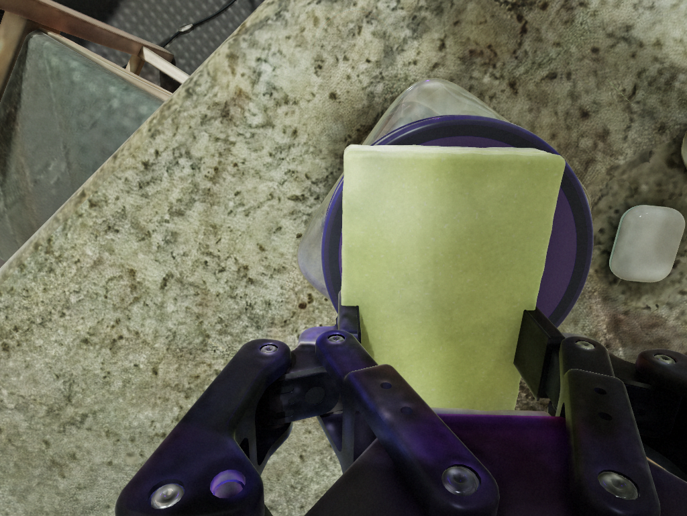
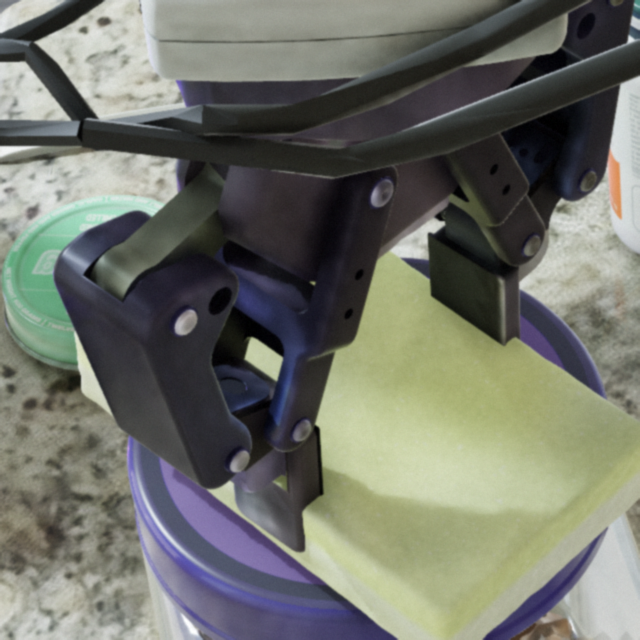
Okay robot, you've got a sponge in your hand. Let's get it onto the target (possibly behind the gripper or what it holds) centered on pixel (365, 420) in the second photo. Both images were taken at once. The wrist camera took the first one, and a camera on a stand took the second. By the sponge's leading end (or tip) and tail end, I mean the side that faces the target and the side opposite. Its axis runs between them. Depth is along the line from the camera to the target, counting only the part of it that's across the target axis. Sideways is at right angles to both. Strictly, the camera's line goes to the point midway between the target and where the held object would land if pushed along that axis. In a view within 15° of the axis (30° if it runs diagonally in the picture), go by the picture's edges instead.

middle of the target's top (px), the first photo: (455, 258)
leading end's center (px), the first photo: (427, 293)
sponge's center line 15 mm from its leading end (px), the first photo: (434, 311)
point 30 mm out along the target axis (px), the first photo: (473, 281)
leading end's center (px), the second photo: (357, 440)
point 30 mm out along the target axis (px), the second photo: (351, 332)
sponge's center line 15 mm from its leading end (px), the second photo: (357, 397)
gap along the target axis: 1.25 cm
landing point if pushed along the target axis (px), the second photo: (363, 475)
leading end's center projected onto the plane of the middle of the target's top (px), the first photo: (423, 283)
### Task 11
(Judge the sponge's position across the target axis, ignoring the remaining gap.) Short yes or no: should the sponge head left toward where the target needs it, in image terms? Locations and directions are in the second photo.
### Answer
No
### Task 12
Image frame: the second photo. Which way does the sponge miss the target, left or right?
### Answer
left
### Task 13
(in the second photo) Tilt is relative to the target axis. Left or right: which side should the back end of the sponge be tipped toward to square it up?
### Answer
Left
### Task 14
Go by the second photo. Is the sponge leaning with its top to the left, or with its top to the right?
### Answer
Top to the right
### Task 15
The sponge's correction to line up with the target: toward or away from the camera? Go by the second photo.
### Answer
Away
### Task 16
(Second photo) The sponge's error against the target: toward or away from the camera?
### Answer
Toward
